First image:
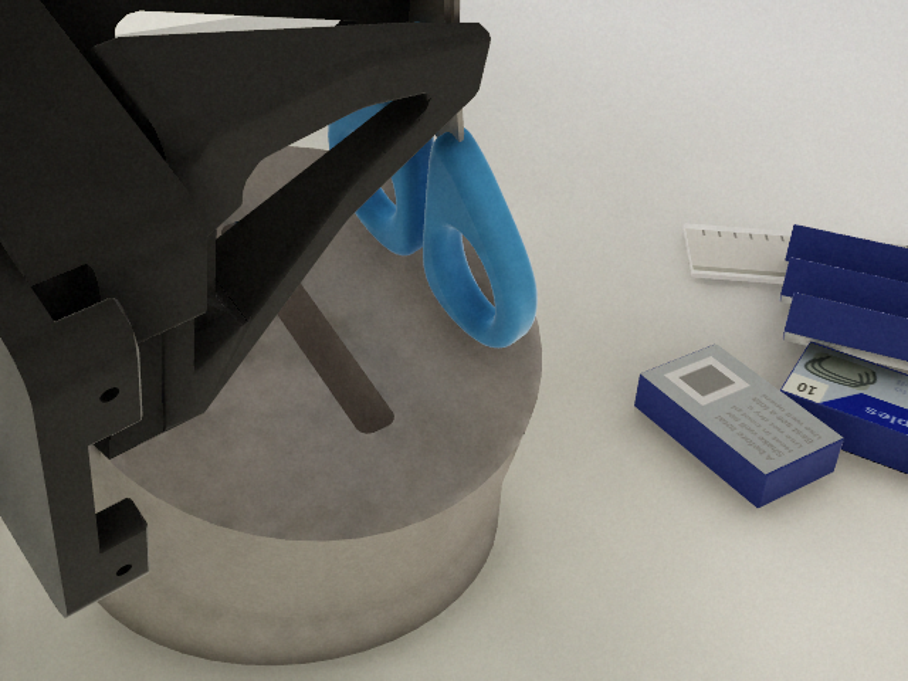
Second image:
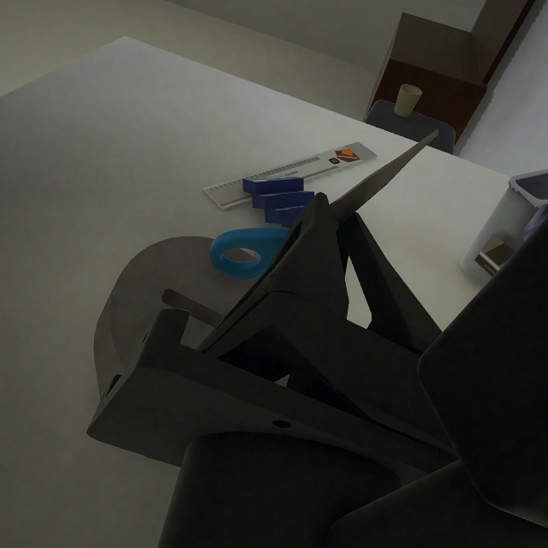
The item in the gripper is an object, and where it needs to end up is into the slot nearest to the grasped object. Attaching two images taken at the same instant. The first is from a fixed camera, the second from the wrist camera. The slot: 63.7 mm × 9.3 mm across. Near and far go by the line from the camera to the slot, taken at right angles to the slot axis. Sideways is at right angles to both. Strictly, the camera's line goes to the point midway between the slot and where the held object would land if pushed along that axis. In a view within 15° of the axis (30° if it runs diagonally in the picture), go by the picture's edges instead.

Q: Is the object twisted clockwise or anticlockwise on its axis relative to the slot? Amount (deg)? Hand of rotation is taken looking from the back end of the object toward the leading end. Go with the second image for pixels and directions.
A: 6° anticlockwise
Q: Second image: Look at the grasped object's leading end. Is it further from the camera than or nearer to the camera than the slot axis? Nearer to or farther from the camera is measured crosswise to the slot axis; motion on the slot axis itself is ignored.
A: Further
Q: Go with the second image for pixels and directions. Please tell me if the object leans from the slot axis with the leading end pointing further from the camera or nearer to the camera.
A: Further
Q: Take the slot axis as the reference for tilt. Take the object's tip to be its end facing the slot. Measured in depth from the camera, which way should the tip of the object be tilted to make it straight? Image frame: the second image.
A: Toward the camera
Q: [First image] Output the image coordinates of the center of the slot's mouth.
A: [304, 321]
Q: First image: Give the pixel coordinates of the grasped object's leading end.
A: [427, 274]
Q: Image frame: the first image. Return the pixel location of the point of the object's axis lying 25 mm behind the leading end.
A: [429, 207]
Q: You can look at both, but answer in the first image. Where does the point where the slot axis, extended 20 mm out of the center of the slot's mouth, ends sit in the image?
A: [315, 263]
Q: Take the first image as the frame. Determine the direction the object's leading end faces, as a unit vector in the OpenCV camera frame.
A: [-0.03, 0.51, 0.86]
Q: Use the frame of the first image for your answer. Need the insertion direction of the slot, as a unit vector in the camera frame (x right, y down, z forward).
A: [-0.20, 0.59, 0.78]
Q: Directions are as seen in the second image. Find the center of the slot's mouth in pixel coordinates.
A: [218, 321]
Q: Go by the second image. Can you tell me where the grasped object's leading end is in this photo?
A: [253, 281]
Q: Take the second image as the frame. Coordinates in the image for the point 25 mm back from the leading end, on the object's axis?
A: [273, 264]
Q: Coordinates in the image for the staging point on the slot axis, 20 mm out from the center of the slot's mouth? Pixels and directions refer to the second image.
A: [235, 303]
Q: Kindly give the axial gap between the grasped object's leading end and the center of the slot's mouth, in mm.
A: 11.8
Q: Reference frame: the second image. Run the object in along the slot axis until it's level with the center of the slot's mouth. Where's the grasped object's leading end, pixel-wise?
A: [243, 291]
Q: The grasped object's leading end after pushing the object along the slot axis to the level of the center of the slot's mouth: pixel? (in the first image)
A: [418, 307]
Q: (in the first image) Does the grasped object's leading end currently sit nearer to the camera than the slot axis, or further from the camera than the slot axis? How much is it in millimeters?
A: 11.5 mm further
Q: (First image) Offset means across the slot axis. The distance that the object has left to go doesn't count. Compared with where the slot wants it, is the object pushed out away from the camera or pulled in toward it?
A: Pushed out
